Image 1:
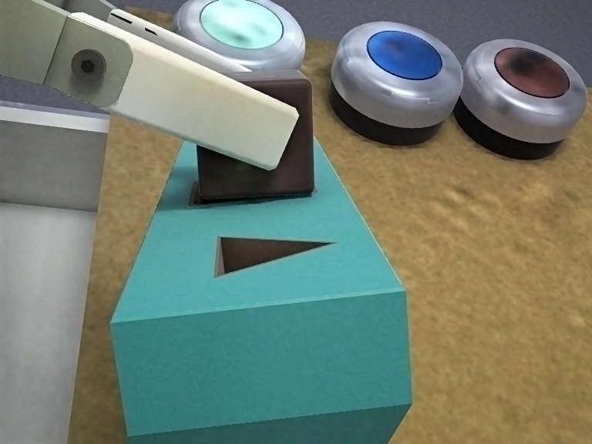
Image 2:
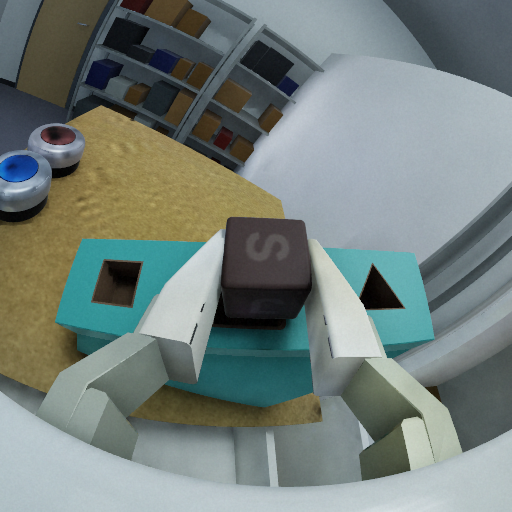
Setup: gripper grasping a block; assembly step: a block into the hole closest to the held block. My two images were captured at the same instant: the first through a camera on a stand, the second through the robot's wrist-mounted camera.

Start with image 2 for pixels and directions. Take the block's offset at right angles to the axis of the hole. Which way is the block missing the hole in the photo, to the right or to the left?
It's missing it to the right.
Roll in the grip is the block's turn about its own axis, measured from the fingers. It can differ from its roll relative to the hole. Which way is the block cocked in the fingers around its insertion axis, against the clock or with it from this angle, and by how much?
Against the clock, 5°
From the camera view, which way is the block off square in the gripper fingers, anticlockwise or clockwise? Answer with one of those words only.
anticlockwise
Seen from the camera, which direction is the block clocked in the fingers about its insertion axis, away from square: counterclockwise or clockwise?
counterclockwise
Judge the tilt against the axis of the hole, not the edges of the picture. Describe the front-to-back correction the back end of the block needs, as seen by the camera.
Leaning toward the camera
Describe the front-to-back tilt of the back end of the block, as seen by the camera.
Leaning away from the camera
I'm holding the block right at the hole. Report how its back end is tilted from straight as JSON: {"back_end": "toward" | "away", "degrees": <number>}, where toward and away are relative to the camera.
{"back_end": "away", "degrees": 3}
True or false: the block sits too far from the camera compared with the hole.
True
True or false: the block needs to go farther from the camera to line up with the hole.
False
